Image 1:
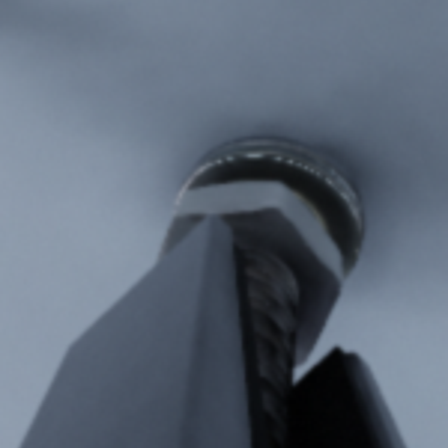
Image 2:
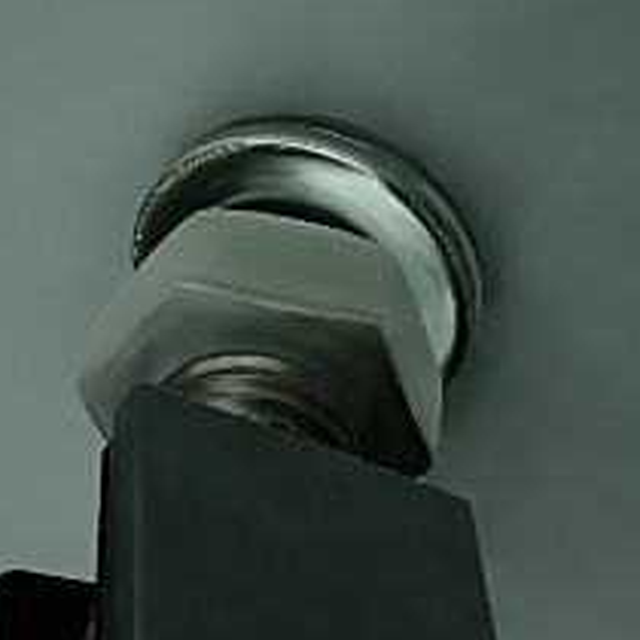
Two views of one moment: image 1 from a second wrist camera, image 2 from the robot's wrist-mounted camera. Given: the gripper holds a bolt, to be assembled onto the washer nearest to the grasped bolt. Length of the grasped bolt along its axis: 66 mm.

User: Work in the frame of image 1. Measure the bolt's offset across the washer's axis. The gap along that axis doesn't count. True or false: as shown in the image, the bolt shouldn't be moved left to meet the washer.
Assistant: True

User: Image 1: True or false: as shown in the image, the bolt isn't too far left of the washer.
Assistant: False

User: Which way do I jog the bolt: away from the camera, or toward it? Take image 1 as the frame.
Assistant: away

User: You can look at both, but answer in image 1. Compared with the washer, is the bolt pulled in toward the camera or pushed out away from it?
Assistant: Pulled in

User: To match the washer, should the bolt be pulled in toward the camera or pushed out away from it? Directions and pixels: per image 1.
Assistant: Pushed out

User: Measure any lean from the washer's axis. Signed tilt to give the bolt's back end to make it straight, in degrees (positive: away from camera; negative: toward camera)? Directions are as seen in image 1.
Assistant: +10°
